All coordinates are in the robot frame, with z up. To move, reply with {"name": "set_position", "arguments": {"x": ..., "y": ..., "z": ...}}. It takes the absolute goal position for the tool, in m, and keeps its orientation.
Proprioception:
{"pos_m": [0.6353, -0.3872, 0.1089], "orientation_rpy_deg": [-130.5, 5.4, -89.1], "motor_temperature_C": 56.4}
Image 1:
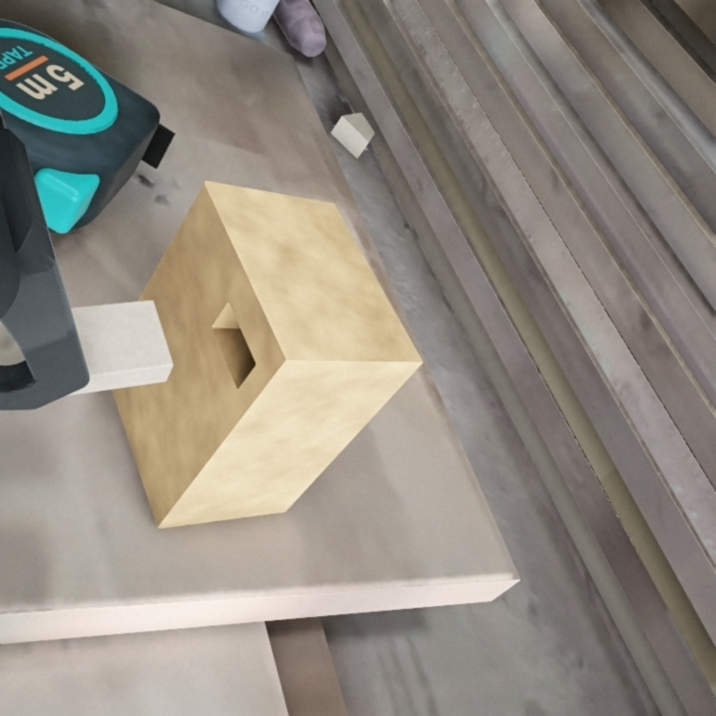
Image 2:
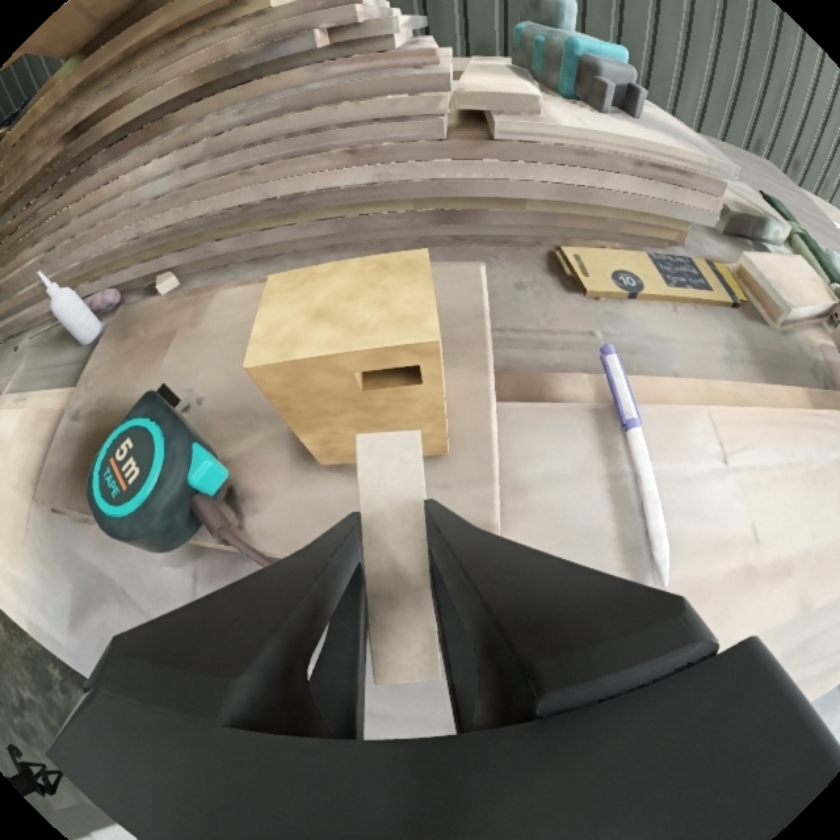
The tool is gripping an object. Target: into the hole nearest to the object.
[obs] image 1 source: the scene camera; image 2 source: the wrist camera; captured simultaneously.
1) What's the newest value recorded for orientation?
[-130.5, 5.4, -89.1]

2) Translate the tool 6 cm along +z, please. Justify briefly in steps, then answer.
Now at [0.6353, -0.3872, 0.1089]
Move by [0.0000, 0.0000, 0.0600]
x: 0.6353 + 0.0000 = 0.6353
y: -0.3872 + 0.0000 = -0.3872
z: 0.1089 + 0.0600 = 0.1689
Final answer: {"name": "set_position", "arguments": {"x": 0.6353, "y": -0.3872, "z": 0.1689}}
